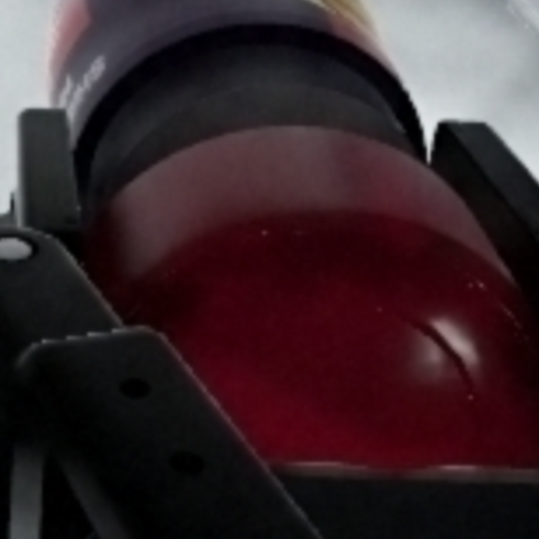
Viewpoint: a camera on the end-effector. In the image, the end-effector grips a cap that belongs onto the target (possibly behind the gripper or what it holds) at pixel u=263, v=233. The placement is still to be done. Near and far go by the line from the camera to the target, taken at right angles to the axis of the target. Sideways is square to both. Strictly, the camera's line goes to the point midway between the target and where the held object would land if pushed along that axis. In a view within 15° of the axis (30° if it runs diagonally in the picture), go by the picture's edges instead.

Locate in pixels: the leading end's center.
(274,322)
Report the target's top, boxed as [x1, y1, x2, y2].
[96, 85, 430, 365]
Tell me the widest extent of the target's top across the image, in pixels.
342
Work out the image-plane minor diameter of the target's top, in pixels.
274
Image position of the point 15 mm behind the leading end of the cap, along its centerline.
(300,400)
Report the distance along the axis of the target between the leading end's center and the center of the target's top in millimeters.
13.8 mm
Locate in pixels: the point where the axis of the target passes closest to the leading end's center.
(286,300)
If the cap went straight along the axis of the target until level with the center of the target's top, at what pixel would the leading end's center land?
(252,254)
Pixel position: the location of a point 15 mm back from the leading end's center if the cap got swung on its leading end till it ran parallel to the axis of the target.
(303,410)
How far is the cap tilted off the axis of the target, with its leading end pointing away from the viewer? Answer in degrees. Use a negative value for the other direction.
5
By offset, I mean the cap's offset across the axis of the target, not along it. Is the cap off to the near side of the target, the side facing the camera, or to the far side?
far
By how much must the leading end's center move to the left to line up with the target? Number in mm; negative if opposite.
-2.1
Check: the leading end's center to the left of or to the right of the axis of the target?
left
